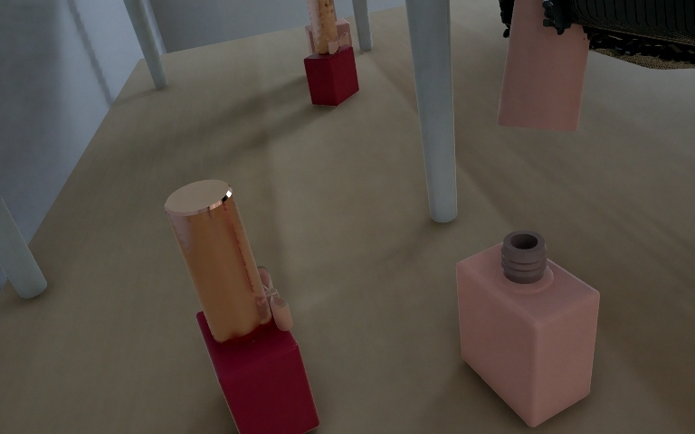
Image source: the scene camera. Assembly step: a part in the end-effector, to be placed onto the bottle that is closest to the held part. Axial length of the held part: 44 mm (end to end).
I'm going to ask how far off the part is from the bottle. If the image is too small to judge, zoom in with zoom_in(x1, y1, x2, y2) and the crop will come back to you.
zoom_in(355, 0, 695, 340)
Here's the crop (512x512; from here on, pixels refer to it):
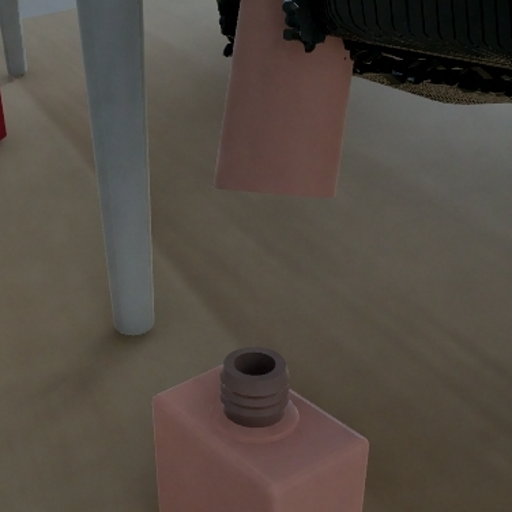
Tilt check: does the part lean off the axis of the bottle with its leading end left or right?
Left
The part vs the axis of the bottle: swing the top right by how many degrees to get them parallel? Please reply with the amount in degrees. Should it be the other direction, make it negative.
-7
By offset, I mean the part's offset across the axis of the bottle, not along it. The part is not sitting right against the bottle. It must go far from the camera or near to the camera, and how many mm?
Near to the camera, by 1 mm.
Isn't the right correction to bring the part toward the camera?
Yes
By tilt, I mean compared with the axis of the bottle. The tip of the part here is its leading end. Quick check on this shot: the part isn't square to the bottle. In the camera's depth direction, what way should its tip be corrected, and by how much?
Away from the camera, 23°
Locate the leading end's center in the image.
(272, 192)
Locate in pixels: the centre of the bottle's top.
(254, 363)
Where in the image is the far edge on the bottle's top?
(255, 346)
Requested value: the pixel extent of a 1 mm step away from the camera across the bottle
3.5
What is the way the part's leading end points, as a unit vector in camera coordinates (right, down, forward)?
[-0.07, 0.98, 0.20]
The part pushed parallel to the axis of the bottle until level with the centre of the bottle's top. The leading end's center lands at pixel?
(268, 360)
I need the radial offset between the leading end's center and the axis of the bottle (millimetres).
2
